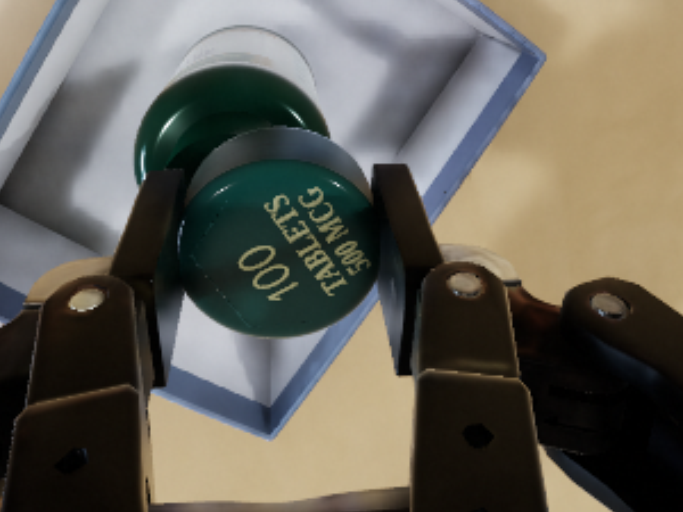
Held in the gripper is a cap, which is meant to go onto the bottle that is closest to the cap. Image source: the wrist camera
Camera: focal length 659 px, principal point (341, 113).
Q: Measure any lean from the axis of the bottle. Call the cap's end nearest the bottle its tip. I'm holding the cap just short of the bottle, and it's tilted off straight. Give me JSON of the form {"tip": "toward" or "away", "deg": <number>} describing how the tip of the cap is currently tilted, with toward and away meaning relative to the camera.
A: {"tip": "toward", "deg": 7}
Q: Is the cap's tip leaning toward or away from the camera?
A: It's leaning toward the camera.
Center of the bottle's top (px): (228, 202)
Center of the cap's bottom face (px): (280, 211)
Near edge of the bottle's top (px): (232, 134)
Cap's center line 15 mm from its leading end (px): (279, 250)
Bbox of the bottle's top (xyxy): [155, 135, 300, 267]
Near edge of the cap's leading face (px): (286, 125)
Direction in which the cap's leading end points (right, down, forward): [-0.08, -0.37, 0.92]
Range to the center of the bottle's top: 14.6 cm
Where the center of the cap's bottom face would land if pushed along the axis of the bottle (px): (280, 202)
